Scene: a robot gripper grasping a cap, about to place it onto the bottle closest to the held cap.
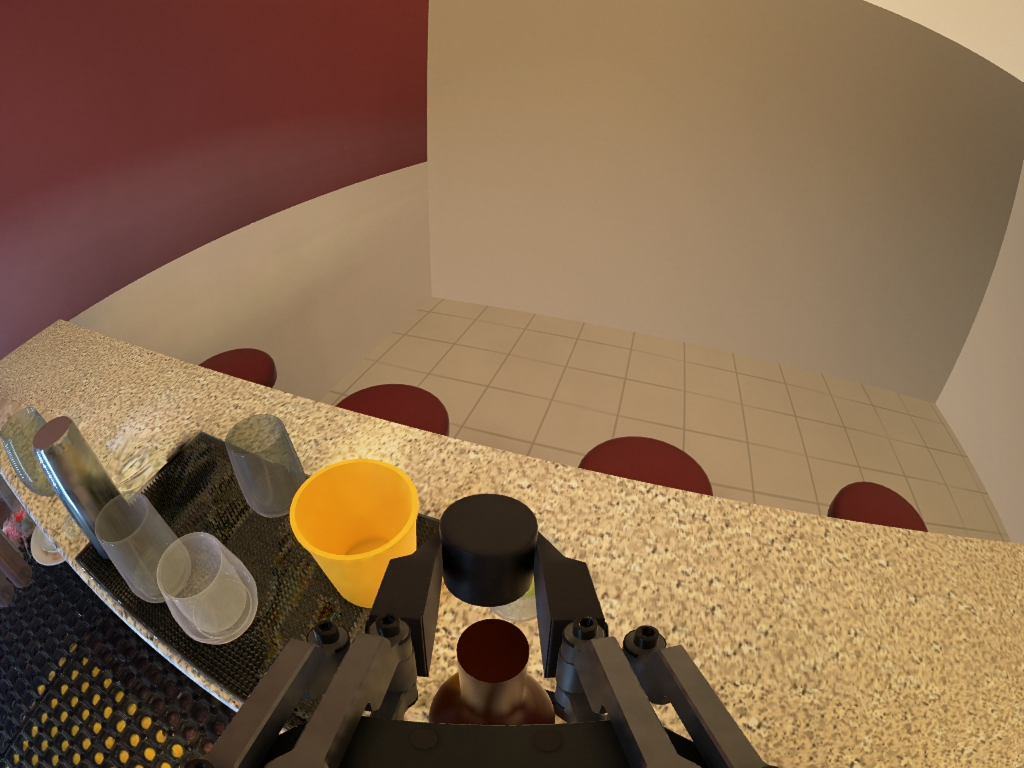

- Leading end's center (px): (488, 573)
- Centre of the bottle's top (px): (493, 649)
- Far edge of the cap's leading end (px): (488, 543)
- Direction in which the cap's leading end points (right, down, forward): [-0.04, 0.92, 0.38]
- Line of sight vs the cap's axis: 44°
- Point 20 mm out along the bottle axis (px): (493, 627)
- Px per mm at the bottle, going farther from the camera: 2.3
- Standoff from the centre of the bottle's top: 33.5 mm
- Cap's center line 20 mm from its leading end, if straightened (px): (488, 539)
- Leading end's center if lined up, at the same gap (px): (493, 610)
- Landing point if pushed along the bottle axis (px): (488, 616)
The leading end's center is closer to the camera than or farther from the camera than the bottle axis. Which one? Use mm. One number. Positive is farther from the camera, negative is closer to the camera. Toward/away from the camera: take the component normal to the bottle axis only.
14.8
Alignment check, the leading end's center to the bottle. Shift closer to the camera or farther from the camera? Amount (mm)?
Closer, 14.8 mm
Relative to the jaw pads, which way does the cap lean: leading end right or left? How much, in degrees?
0°
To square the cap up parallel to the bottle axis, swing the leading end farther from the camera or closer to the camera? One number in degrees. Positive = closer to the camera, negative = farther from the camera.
-12
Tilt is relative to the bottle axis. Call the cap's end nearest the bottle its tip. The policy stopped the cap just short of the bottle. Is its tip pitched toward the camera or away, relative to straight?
Its tip is pitched toward the camera.
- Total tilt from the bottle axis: 12°
